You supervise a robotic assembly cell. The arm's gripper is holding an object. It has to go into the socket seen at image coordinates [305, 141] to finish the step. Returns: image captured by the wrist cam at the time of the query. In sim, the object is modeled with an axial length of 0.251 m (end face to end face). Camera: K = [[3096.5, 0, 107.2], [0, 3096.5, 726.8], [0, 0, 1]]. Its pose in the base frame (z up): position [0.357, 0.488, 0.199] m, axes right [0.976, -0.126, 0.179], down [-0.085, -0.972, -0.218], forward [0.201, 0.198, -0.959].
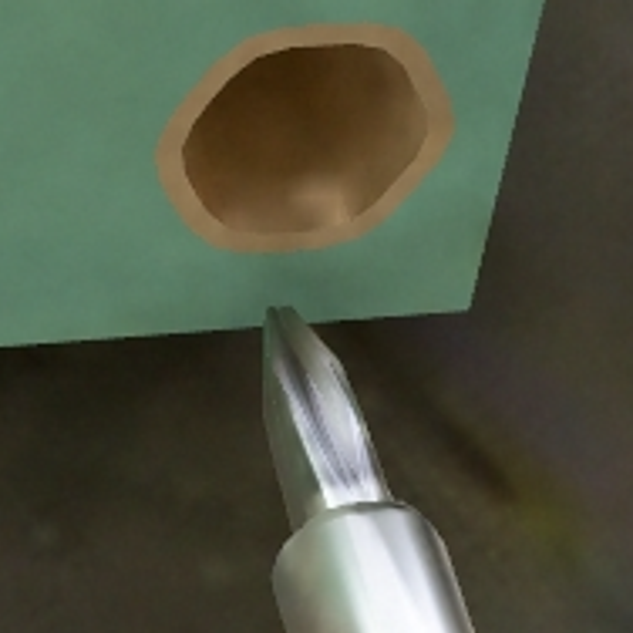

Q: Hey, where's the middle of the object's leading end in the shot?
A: [275, 308]
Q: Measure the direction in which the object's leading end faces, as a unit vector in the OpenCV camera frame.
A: [-0.21, -0.81, 0.55]
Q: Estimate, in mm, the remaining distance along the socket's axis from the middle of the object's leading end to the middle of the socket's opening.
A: 2.3 mm
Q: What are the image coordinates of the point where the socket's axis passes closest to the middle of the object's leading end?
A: [315, 169]
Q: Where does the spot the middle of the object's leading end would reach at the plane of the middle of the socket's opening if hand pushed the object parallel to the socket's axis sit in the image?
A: [266, 281]
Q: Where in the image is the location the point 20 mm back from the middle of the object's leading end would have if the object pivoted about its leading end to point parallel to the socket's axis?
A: [357, 568]
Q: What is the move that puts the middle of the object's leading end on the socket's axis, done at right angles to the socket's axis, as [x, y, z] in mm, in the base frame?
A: [0.6, 4.6, 9.5]
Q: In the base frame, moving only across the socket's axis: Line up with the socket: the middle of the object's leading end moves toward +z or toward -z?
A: +z
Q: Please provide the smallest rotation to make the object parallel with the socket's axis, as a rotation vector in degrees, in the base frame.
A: [-3, -1, -2]
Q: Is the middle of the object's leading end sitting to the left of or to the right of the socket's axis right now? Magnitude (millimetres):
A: left, 4.6 mm
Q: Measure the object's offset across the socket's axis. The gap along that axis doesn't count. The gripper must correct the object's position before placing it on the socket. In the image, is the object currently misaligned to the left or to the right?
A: To the left
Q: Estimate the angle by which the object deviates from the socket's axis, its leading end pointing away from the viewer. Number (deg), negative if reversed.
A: -3
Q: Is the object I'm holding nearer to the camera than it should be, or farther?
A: It's farther than it should be.
